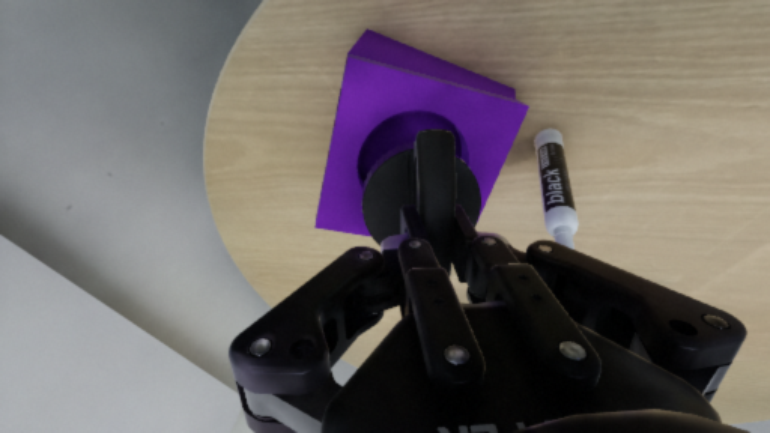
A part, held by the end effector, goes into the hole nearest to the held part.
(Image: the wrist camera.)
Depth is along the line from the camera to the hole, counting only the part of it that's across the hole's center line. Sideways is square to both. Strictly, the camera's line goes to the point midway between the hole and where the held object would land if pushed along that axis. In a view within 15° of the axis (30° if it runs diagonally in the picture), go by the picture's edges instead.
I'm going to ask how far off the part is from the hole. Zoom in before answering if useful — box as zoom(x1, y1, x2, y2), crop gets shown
zoom(280, 40, 570, 330)
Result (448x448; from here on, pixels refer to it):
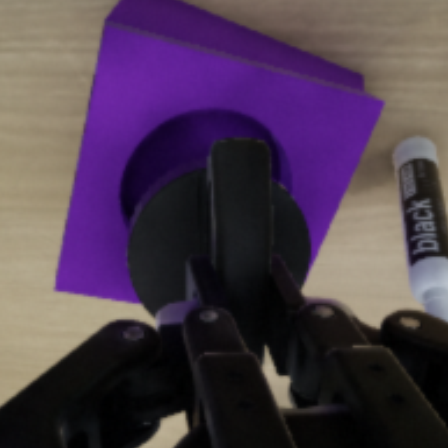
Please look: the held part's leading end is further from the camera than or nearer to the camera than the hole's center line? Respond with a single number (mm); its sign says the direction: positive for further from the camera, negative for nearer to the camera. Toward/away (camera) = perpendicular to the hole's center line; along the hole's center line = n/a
14
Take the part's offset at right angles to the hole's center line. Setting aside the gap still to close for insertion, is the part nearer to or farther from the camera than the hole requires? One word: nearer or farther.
farther
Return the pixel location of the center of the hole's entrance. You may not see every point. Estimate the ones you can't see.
[206, 196]
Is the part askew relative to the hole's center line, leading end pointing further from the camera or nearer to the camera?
further
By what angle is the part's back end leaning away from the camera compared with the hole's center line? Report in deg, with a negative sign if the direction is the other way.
-12
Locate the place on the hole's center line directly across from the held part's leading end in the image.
[212, 208]
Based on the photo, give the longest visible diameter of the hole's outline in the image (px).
176
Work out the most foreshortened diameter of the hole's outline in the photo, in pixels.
159
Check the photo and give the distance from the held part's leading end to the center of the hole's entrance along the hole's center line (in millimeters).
12
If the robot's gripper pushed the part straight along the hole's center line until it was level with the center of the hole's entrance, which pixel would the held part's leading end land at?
[207, 229]
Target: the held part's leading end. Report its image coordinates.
[212, 243]
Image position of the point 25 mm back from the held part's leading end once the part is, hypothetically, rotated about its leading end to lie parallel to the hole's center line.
[225, 274]
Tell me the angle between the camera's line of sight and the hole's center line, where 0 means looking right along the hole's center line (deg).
25
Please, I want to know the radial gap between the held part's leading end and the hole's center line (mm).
15
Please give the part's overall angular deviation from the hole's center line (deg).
12
